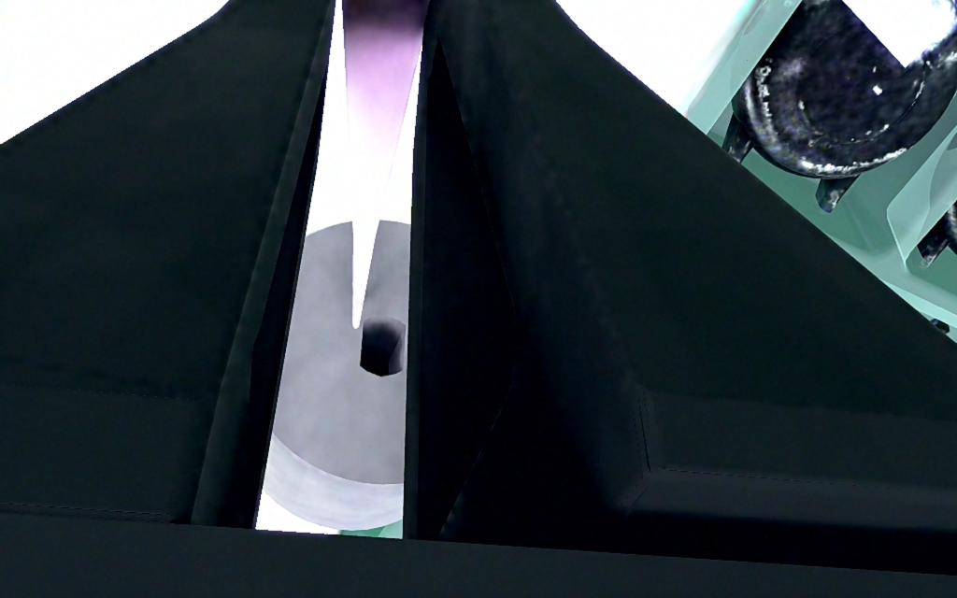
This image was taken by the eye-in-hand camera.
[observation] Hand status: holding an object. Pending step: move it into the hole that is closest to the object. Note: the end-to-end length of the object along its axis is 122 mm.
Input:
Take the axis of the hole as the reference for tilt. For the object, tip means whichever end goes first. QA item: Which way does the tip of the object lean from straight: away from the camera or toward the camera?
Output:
The tip leans 11° toward the camera.

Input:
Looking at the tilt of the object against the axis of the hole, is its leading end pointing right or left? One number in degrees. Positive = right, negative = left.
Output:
8

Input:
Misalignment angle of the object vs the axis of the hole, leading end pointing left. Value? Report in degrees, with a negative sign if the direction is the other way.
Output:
-8

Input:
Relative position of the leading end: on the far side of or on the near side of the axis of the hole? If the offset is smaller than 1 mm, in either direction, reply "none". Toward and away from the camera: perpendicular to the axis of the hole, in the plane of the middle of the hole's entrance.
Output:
Far side

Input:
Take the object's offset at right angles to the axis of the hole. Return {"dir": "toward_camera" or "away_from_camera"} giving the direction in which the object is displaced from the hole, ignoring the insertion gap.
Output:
{"dir": "away_from_camera"}
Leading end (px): (356, 312)
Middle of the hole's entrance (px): (383, 345)
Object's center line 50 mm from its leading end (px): (379, 74)
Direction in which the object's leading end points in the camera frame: [-0.15, 0.57, 0.81]
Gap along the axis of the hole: 0.9 mm
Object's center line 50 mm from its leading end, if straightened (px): (408, 155)
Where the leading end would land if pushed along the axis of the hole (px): (356, 314)
